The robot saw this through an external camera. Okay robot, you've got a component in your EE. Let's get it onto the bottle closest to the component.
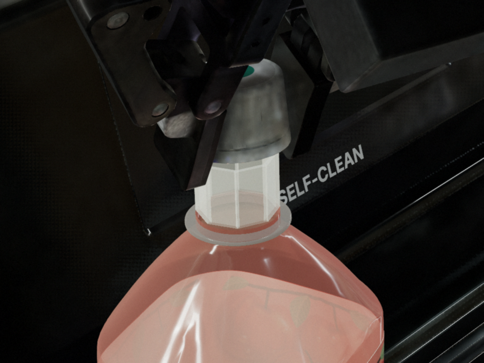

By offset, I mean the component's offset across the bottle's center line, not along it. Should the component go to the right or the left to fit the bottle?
It should go to the left.
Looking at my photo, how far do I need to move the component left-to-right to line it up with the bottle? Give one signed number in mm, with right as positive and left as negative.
-1 mm
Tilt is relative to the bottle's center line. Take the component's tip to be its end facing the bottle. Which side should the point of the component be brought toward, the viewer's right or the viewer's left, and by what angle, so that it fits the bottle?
The viewer's left, 2.9°
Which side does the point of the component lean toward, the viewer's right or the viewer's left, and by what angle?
The viewer's right, 2.9°
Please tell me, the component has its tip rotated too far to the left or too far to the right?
Too far to the right.
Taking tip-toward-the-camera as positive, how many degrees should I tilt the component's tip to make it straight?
-3.3 degrees
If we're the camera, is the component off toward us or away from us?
toward us
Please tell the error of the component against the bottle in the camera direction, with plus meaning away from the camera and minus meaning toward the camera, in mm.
-2 mm
